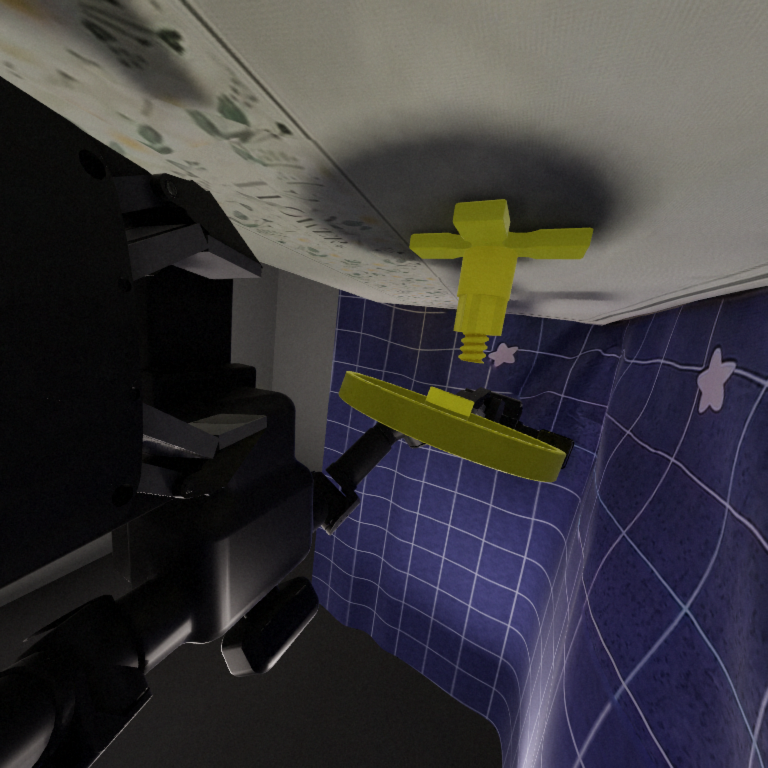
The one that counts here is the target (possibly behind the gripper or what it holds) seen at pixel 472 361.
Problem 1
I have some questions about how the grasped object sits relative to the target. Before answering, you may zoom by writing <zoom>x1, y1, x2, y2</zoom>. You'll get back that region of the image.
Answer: <zoom>380, 320, 510, 450</zoom>
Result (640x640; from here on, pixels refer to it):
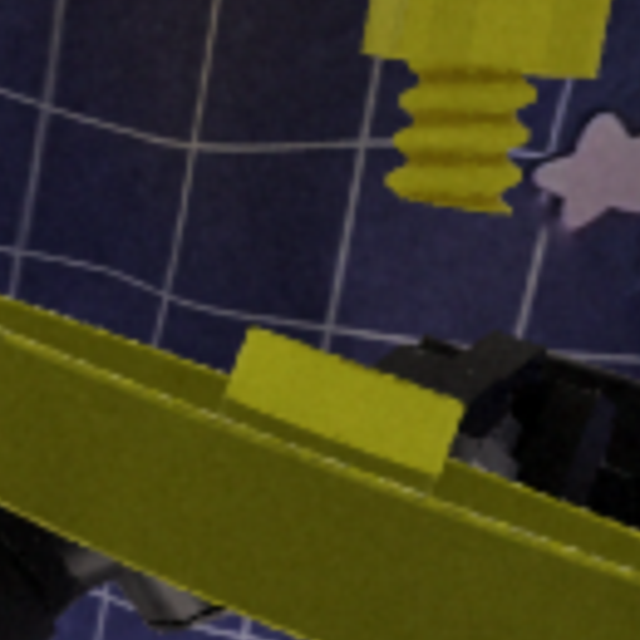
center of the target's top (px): [453, 203]
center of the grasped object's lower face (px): [356, 364]
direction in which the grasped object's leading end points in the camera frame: [0.34, -0.94, -0.04]
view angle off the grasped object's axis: 90 degrees
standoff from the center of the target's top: 32.2 mm
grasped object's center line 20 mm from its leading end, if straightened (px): [338, 467]
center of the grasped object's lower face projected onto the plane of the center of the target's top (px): [385, 191]

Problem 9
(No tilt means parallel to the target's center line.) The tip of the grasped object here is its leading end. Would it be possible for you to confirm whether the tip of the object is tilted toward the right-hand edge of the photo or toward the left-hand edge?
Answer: It is tilted toward the right-hand edge.

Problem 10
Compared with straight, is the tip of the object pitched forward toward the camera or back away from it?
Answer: The tip is pitched back away from the camera.

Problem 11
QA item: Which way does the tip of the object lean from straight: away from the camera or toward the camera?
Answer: The tip leans 11° away from the camera.
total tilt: 15 degrees
